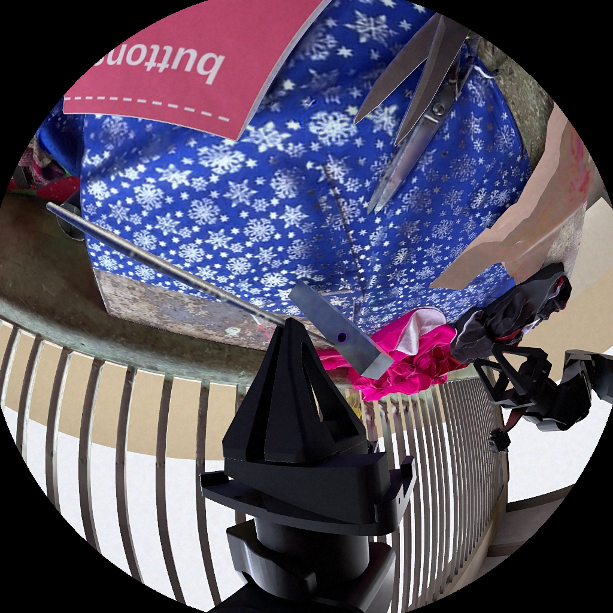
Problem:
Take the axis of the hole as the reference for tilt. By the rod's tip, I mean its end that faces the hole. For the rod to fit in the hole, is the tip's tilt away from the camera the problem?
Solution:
Yes

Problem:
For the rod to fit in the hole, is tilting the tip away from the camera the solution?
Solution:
No

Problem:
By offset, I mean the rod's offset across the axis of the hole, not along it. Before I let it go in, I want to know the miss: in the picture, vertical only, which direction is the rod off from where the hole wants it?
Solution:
Down

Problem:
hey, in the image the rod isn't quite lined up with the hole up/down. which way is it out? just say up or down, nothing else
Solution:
down

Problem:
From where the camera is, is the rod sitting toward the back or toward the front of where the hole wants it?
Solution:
back

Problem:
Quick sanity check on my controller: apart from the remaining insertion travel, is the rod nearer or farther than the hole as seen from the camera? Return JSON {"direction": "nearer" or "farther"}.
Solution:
{"direction": "farther"}
